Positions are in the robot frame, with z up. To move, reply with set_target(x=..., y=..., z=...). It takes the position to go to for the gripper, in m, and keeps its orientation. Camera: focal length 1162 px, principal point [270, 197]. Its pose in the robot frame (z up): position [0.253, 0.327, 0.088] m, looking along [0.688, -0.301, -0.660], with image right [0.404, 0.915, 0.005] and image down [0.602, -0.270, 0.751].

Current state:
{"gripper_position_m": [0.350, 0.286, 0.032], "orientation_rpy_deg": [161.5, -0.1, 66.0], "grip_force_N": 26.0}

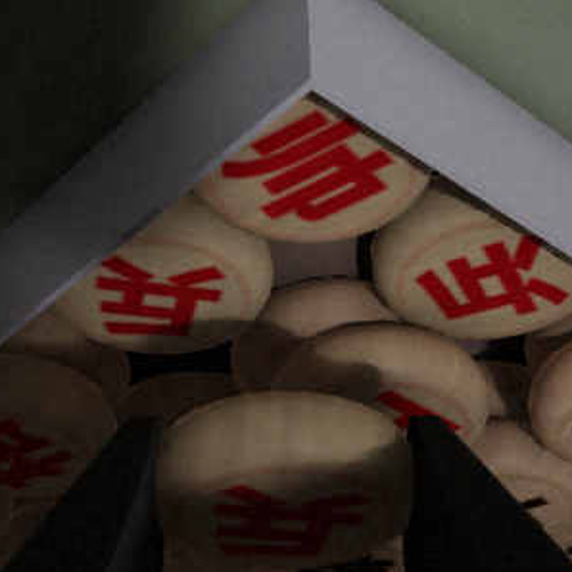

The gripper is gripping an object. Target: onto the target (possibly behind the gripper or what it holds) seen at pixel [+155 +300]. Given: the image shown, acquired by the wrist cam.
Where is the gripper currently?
[0.350, 0.286, 0.032]

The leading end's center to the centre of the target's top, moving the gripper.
set_target(x=0.348, y=0.271, z=0.011)

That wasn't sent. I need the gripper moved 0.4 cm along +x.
set_target(x=0.354, y=0.286, z=0.032)
